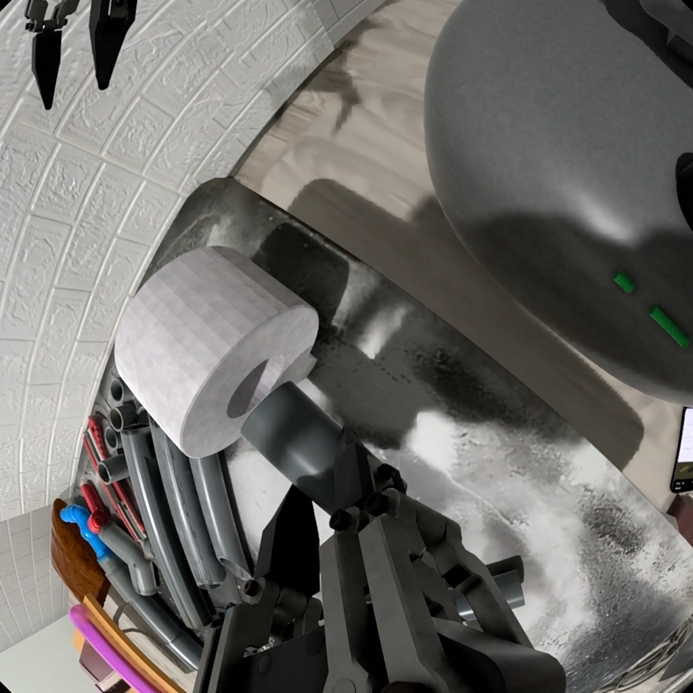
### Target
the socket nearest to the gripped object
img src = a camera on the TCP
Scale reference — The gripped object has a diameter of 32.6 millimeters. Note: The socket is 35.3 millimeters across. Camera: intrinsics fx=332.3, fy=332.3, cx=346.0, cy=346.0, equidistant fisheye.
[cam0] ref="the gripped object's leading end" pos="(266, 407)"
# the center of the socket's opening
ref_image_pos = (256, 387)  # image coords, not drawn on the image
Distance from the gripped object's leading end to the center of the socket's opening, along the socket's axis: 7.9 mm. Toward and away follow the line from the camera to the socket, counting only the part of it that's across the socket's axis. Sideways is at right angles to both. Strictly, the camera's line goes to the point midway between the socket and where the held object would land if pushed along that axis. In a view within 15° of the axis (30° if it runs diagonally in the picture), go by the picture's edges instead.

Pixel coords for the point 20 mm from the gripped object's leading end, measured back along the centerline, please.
(299, 438)
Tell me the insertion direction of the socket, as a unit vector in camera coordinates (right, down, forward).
[-0.78, -0.60, 0.20]
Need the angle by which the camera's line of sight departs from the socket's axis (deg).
71
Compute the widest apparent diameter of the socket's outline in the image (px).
81
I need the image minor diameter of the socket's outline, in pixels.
27
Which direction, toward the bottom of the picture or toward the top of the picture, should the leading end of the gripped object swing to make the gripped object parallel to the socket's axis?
Down
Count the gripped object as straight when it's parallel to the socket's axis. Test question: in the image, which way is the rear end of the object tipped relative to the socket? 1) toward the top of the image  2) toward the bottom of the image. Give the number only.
2
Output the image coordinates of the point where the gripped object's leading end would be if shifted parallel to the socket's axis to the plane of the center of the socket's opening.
(253, 396)
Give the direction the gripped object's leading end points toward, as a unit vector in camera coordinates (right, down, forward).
[-0.75, -0.65, 0.13]
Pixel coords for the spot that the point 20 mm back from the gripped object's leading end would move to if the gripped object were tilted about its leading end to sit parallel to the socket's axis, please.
(300, 437)
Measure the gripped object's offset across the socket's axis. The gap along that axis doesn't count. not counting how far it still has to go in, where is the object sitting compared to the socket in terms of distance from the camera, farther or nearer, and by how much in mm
farther, 4.7 mm
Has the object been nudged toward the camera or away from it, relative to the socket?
Away from it
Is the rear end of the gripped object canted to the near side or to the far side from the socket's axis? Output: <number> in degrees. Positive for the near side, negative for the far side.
-5
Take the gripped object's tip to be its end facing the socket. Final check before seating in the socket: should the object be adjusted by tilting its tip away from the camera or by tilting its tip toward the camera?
It should be adjusted by tilting its tip 5° away from the camera.
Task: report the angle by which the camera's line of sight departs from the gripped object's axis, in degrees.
79
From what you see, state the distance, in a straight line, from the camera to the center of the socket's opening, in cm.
14.6 cm
